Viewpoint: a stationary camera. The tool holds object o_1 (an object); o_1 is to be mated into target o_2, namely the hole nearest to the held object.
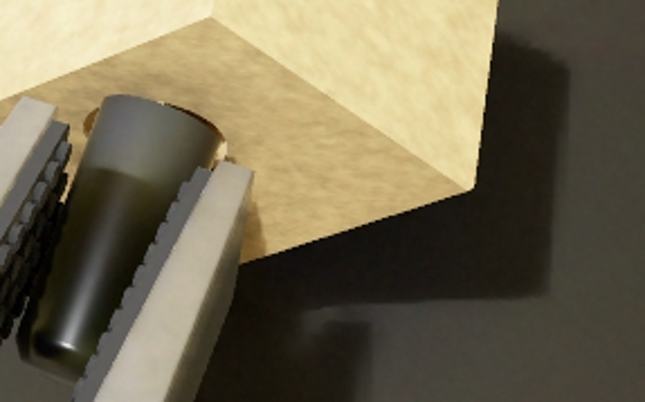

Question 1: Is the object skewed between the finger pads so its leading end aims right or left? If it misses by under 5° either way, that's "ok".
ok
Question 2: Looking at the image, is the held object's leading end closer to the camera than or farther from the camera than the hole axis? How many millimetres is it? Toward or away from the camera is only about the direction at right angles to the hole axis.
closer, 8 mm
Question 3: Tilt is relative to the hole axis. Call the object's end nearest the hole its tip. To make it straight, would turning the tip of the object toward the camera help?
No
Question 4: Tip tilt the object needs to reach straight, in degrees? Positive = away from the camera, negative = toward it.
+12°
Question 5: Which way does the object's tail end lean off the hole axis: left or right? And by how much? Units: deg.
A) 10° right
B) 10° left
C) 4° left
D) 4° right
B
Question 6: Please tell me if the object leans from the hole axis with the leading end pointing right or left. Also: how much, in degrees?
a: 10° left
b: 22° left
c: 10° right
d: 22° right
c
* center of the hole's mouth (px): (155, 138)
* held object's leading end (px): (160, 123)
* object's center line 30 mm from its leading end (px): (73, 348)
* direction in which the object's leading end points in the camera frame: [0.35, -0.87, 0.33]
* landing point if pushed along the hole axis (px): (163, 108)
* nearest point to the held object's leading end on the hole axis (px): (152, 153)
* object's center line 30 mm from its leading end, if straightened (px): (118, 343)
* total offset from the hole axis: 8 mm
